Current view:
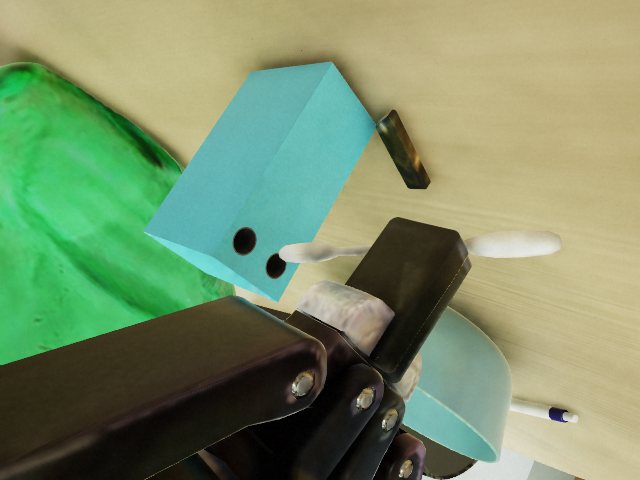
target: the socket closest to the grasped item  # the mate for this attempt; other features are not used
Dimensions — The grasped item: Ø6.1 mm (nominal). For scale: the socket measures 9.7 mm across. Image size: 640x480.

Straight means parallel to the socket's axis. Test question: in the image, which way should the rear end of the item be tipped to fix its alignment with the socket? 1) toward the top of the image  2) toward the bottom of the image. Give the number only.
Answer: 2
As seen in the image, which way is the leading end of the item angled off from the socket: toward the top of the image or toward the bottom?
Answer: bottom
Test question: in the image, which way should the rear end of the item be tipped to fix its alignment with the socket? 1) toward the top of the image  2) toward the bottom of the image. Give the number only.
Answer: 2
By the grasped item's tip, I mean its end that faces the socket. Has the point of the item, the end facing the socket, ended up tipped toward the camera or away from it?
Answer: Toward the camera
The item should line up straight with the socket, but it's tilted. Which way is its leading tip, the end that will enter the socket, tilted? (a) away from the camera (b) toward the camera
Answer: b
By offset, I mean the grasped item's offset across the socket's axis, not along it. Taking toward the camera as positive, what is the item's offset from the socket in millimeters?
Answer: 6.0 mm
